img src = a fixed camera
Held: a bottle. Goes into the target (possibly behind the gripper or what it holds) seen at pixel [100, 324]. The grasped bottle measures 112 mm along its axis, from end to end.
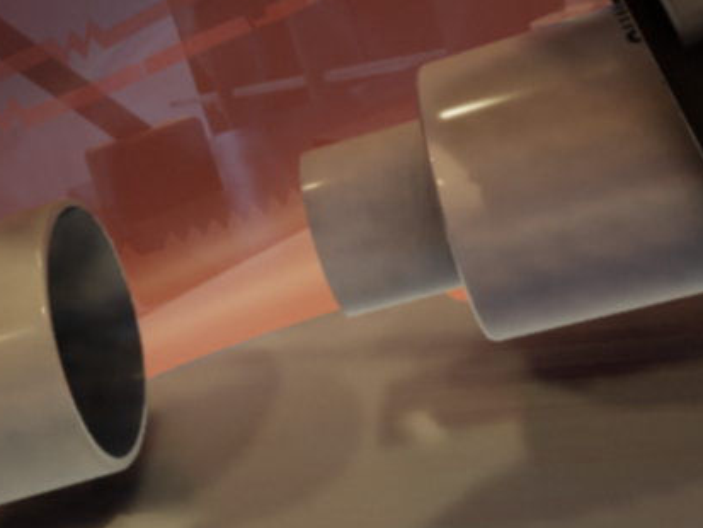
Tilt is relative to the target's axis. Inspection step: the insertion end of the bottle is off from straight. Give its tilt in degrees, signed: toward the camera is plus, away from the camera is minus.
-9°
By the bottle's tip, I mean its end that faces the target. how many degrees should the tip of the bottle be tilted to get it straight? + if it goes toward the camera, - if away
+9°
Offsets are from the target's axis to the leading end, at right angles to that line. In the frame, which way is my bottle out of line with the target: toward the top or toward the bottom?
top
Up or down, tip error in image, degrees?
Up 2°
